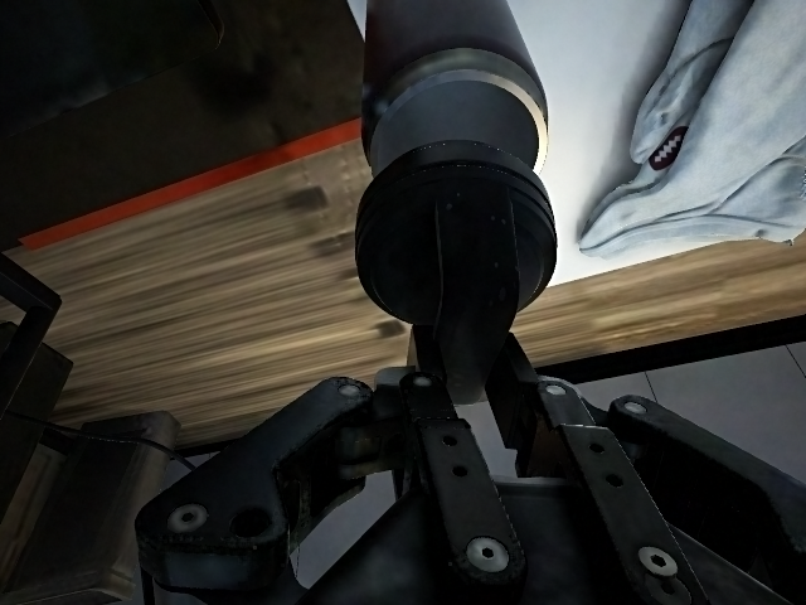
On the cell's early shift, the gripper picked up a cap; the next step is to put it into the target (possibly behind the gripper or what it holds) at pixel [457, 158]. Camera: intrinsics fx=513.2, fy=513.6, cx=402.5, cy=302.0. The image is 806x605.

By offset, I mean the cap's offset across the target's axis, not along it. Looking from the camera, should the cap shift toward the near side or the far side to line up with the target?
Near side

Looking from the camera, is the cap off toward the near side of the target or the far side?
Far side

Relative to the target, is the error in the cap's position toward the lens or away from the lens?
Away from the lens

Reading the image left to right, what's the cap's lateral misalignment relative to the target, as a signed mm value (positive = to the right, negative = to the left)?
-6 mm

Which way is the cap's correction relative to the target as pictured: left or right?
Right

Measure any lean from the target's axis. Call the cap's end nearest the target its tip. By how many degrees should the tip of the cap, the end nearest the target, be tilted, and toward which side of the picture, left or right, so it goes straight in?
2° to the left
